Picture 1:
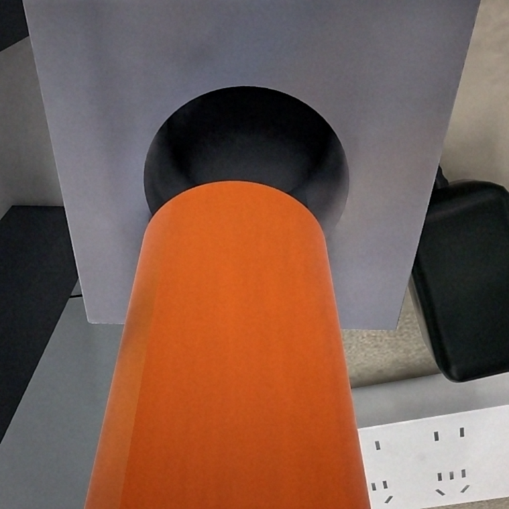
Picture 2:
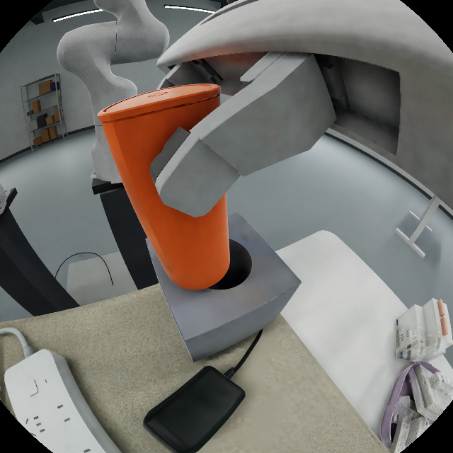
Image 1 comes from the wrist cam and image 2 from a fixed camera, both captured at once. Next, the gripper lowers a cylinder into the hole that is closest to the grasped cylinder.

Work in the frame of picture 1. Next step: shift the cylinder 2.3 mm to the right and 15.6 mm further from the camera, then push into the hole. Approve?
Not yet. That move goes the wrong way. Swing the cylinder's back end 9° nearer to the camera, pivoting on its leading end. Shift the cylinder 2.3 mm to the right and 15.6 mm nearer to the camera. Then slide it straight in.
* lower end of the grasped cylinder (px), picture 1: (234, 254)
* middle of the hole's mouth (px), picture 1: (246, 189)
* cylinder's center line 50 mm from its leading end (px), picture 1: (230, 445)
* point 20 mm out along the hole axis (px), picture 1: (245, 232)
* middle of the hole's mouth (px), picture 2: (218, 260)
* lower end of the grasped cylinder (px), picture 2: (197, 260)
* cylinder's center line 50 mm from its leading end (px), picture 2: (181, 205)
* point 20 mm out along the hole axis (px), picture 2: (220, 241)
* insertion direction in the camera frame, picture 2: [-0.09, 0.75, 0.66]
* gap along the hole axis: 5.0 mm
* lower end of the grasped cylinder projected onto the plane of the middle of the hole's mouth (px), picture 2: (197, 265)
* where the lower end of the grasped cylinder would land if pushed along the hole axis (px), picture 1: (235, 243)
